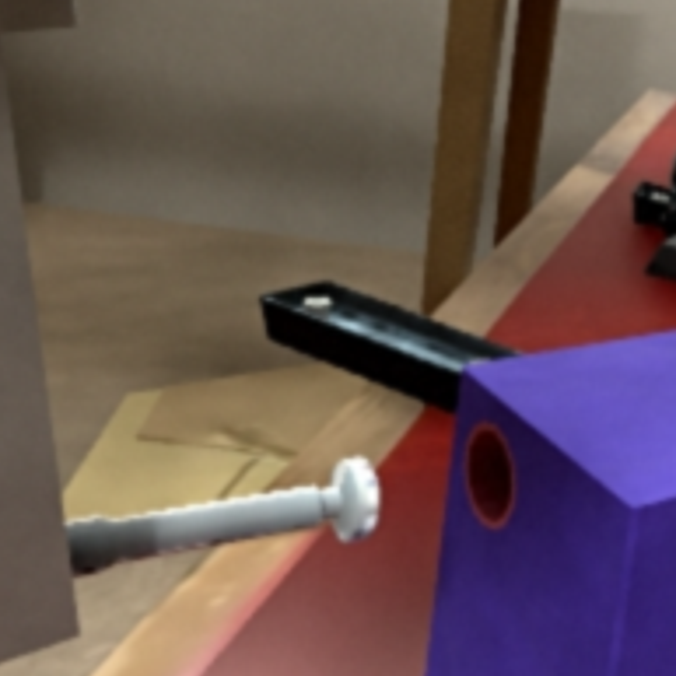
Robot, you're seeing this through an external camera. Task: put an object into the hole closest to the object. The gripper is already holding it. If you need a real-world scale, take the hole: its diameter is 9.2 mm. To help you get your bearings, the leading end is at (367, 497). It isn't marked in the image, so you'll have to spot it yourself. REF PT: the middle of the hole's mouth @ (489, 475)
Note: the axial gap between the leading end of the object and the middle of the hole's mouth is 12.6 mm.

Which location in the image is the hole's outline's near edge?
(510, 470)
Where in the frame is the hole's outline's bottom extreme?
(495, 522)
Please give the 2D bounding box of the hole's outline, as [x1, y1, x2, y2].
[467, 429, 511, 521]
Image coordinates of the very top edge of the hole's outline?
(482, 428)
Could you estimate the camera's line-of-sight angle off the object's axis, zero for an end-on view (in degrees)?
71
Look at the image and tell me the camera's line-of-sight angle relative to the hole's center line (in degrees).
65
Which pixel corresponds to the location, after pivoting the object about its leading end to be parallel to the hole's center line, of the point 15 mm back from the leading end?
(172, 541)
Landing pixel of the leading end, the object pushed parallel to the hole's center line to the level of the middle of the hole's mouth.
(504, 465)
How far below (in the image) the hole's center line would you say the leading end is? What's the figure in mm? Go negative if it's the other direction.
-0.5
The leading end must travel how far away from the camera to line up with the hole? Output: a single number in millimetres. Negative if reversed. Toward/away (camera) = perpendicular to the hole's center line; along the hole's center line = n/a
3.4
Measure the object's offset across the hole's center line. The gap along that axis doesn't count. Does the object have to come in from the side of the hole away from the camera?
No
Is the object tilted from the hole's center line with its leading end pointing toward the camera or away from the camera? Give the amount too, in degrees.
1° toward
